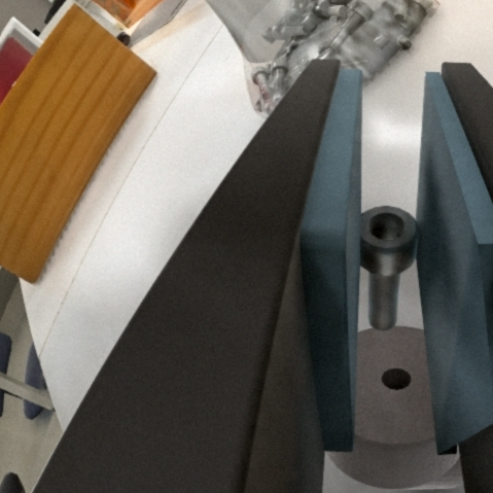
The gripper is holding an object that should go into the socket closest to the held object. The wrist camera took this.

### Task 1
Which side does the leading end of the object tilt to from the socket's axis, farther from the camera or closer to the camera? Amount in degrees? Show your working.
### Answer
If it were straight, the object would be seen about 47° from end-on
It's seen about 32° from end-on
Its tail end leans 47 - 32 = 15° closer to the camera, so its leading end points farther from the camera
So: 15° farther

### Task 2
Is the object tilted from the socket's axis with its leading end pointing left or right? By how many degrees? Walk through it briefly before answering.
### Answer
Leading end at (382, 319)
20 mm back along its center line: (385, 252)
If it were straight, that would be at (384, 230)
The difference has a component of 2.6 px right
At about 6.28 px/mm, that's 2.6 / 6.28 = 0.4 mm
Its tail end leans asin(0.4 / 20) = 1° that way, so its leading end points left
So: 1° left

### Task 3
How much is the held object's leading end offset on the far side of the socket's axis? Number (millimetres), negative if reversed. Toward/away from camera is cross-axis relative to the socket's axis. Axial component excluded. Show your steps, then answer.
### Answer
Leading end at (382, 319), socket at (396, 378)
Gap along the axis ≈ 20.4 mm
Pushed straight in, it lands at (381, 387)
Its miss has a component of 9.1 px closer to the camera
Scale that way ≈ 3.46 px/mm
Offset = 9.1 / 3.46 = 2.6 mm
So: -2.6

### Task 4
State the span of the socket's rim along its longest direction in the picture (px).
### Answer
29

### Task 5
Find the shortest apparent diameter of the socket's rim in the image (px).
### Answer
21

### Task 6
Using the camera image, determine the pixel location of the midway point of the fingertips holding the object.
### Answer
(388, 162)

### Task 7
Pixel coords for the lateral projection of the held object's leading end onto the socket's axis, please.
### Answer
(399, 311)

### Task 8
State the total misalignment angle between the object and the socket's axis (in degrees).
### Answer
15
